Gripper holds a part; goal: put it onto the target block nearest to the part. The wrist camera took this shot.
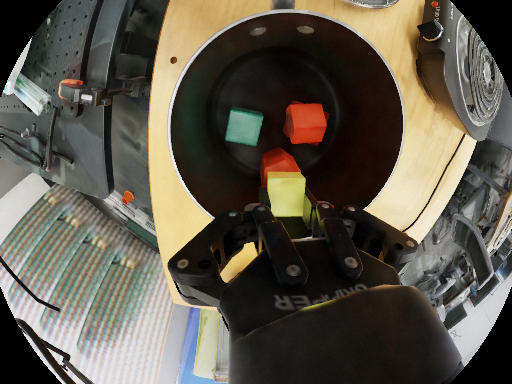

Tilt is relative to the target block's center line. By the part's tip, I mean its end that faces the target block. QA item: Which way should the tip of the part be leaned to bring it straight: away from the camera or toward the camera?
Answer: The tip should be leaned 16° toward the camera.

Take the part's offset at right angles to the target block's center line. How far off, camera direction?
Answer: 2.7 mm too far from the camera.

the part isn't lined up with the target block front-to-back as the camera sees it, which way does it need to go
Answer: forward, toward the camera

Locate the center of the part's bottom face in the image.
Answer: (283, 188)

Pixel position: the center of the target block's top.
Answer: (281, 179)

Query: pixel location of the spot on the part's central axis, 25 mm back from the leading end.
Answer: (285, 197)

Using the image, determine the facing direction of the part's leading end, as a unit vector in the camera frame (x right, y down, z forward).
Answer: [0.06, -0.29, 0.96]

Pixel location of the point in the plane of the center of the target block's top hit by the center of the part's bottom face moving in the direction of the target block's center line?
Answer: (281, 181)

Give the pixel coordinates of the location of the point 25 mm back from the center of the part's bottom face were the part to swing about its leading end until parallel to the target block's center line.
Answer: (288, 204)
